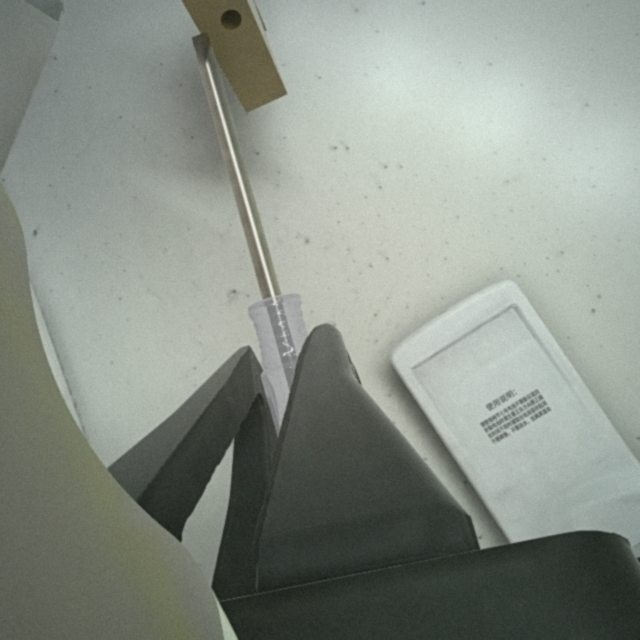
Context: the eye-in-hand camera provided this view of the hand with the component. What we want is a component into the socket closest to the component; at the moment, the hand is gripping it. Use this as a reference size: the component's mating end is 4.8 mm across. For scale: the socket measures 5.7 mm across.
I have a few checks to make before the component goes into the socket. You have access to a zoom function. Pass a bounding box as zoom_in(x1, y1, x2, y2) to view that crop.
zoom_in(120, 0, 320, 200)
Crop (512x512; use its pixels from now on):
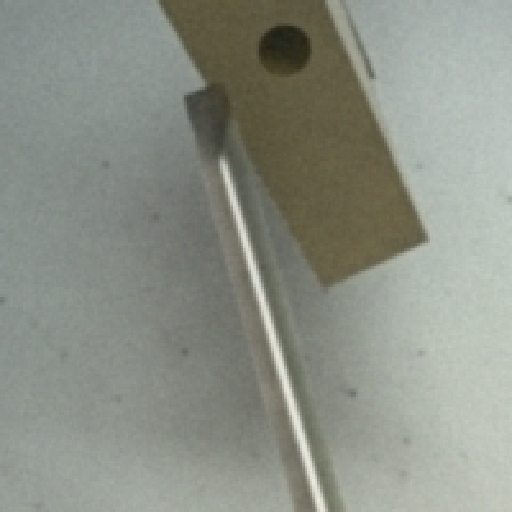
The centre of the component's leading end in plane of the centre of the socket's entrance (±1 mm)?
No
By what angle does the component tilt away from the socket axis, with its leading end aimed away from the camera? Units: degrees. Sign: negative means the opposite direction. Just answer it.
-15
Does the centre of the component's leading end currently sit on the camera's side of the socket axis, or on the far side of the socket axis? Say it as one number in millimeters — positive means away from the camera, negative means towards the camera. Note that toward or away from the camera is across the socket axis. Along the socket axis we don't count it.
-3.2
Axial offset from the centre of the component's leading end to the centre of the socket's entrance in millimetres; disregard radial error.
6.1 mm
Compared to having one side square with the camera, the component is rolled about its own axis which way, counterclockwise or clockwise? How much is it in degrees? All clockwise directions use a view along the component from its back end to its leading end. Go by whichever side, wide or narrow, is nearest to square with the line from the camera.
Counterclockwise, 14 degrees
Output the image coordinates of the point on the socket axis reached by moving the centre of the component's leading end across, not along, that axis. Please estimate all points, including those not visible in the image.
[298, 91]
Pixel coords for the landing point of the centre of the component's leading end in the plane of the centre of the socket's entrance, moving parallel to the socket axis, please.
[191, 48]
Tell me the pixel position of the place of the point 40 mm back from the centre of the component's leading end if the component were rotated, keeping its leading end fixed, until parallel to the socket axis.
[297, 401]
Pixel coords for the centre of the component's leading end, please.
[203, 89]
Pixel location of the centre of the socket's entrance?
[284, 50]
